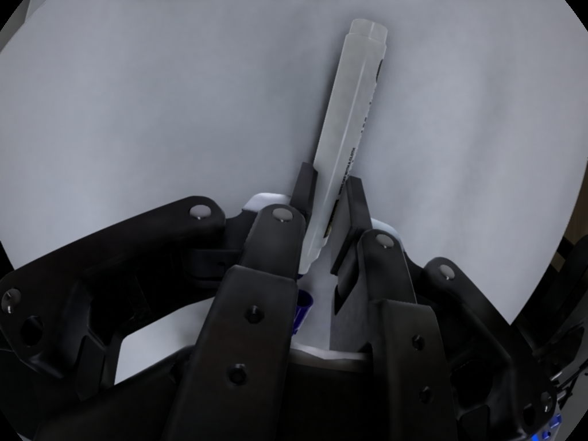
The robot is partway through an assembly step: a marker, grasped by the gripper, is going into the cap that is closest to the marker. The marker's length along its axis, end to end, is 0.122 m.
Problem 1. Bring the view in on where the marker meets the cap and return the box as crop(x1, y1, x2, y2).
crop(250, 230, 350, 330)
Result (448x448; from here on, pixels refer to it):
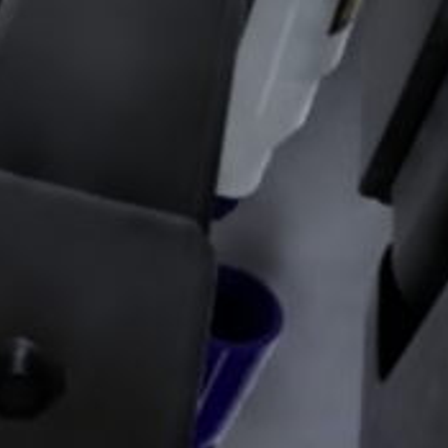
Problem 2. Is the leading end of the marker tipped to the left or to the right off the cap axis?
right
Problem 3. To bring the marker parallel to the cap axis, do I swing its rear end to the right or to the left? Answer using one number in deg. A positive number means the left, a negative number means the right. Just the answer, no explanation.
-3
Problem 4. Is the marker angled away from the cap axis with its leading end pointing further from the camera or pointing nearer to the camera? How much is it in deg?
further, 5 degrees
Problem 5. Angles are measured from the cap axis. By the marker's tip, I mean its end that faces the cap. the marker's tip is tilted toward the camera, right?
no
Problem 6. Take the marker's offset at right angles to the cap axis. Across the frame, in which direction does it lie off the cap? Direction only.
left
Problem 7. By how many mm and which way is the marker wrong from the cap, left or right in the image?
5.9 mm left
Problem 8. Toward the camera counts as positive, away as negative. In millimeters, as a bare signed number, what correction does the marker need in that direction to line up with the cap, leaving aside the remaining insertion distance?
-3.9
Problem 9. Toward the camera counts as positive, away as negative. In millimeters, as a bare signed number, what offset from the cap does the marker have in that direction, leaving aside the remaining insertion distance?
3.9
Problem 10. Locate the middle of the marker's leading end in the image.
(214, 217)
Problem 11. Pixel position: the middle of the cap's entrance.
(228, 304)
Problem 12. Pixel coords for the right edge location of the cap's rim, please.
(274, 323)
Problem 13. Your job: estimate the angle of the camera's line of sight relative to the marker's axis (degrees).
44 degrees
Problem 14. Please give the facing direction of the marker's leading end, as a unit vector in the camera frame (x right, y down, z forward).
[-0.20, 0.82, 0.54]
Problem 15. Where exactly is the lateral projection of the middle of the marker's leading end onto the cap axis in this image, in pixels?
(267, 216)
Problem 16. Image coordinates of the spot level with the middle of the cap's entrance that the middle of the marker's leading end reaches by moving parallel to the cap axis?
(178, 306)
